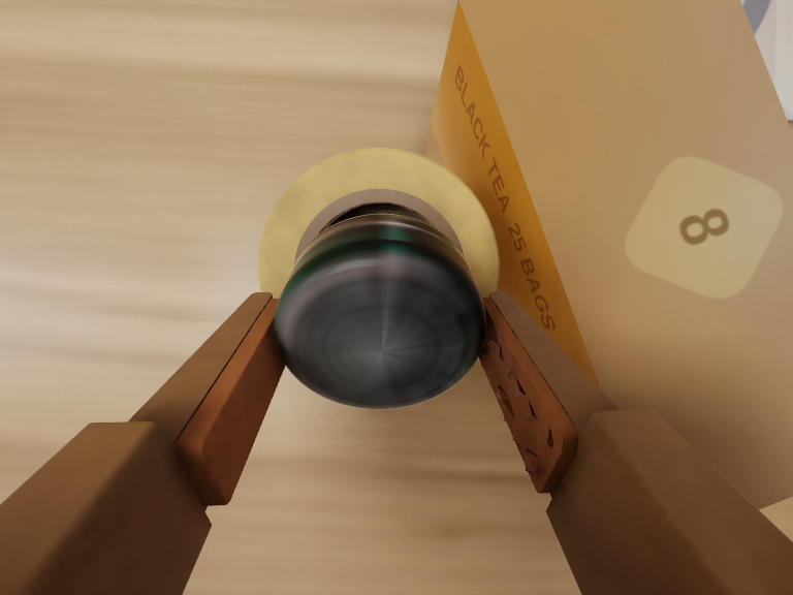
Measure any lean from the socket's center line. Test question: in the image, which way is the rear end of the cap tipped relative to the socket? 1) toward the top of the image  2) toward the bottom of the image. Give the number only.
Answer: 2
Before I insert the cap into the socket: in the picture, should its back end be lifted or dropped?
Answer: Lifted
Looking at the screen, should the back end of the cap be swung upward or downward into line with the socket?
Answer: upward
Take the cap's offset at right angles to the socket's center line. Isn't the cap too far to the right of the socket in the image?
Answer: Yes
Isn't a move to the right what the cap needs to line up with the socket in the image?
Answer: No
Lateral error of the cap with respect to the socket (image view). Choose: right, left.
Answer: Right
